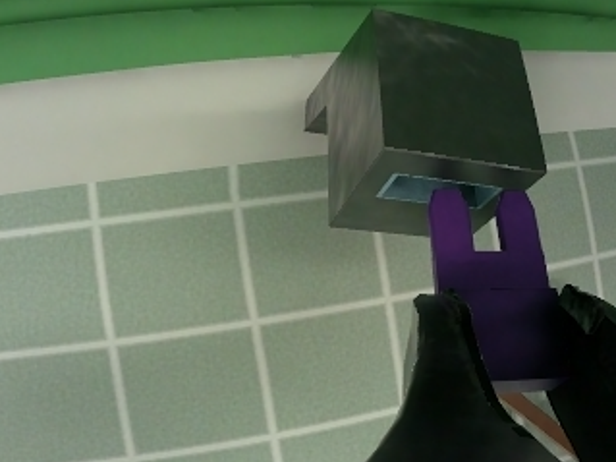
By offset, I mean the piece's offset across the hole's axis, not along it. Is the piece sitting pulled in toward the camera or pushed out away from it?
Pulled in toward the camera, 2.3 mm.

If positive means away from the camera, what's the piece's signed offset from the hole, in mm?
-2.3 mm

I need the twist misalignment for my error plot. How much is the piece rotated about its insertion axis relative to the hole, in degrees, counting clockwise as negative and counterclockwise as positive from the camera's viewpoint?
12.4°

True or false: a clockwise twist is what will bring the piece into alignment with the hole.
True

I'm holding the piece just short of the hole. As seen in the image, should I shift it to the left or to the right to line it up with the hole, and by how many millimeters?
To the left, 9.4 mm

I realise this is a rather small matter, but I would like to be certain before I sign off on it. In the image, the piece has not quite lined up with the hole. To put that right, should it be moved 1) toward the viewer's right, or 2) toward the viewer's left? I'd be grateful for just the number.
2

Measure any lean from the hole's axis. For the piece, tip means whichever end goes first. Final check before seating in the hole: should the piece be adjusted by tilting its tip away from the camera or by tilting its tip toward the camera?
It should be adjusted by tilting its tip 5.8° toward the camera.

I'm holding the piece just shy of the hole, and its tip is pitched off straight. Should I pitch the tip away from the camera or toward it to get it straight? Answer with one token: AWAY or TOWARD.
TOWARD

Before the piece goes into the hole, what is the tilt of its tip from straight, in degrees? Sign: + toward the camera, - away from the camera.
-5.8°
